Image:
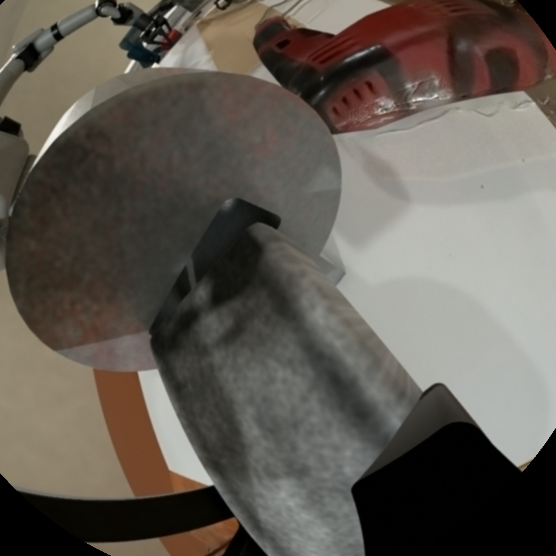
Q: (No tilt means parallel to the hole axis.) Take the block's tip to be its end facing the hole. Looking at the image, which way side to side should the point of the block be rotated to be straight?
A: Left
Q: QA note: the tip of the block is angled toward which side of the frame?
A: Right
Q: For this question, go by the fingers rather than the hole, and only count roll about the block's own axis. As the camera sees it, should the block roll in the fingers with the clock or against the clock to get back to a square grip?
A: against the clock
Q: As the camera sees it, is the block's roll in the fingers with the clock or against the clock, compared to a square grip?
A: with the clock
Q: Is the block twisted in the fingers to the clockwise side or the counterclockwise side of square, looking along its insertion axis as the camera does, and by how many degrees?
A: the clockwise side, 6.9 degrees
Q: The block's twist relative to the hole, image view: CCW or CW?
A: CW
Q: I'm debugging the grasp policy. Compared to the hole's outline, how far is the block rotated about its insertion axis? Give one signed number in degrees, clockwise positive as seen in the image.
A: 7.3°
